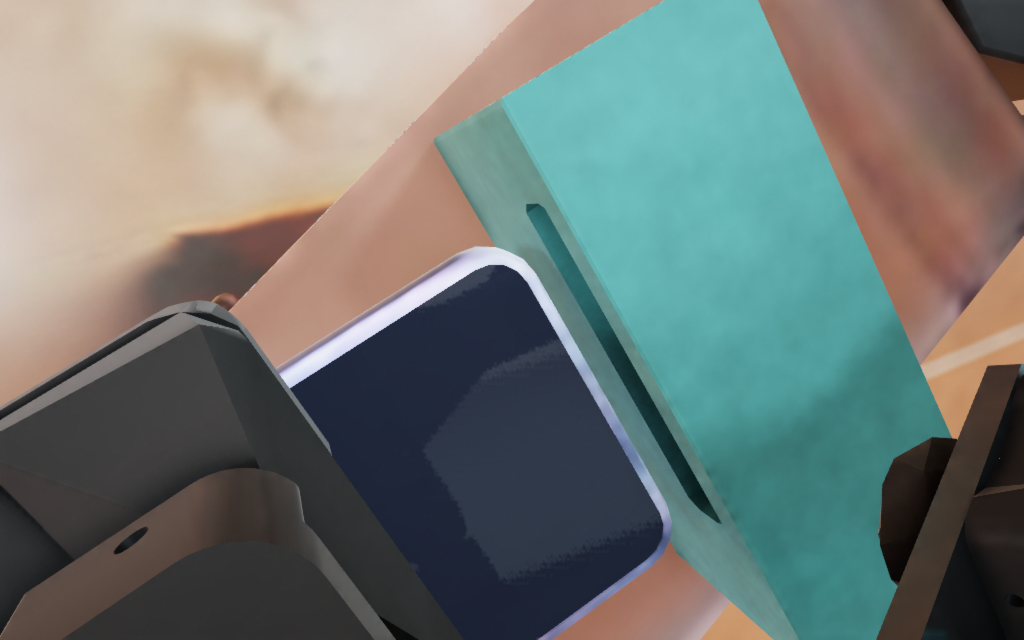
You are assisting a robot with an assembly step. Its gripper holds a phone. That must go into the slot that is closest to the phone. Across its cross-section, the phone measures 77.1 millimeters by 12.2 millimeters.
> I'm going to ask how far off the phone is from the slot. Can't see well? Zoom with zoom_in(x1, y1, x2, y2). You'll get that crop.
zoom_in(290, 110, 820, 640)
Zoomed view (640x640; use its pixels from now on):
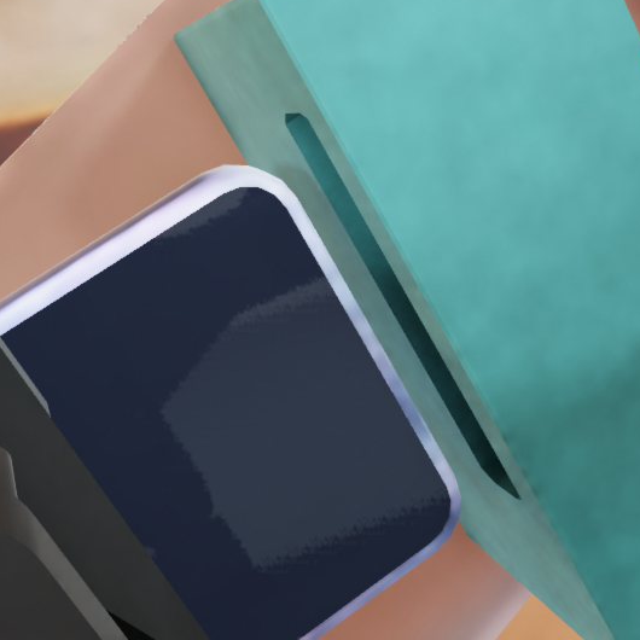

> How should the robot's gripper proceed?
Roll the phone 2° counterclockwise, as seen from its tail end. Then guide it straight in.

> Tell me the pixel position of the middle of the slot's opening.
[404, 313]

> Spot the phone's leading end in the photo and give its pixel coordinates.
[371, 338]

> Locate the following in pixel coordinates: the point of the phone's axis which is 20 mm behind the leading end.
[273, 405]

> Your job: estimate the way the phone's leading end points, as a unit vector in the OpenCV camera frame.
[0.83, -0.54, 0.15]

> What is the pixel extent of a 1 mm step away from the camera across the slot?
1.4

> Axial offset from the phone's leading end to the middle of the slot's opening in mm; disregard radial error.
7.1 mm

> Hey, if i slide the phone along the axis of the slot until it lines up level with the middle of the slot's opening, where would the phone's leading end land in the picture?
[405, 314]
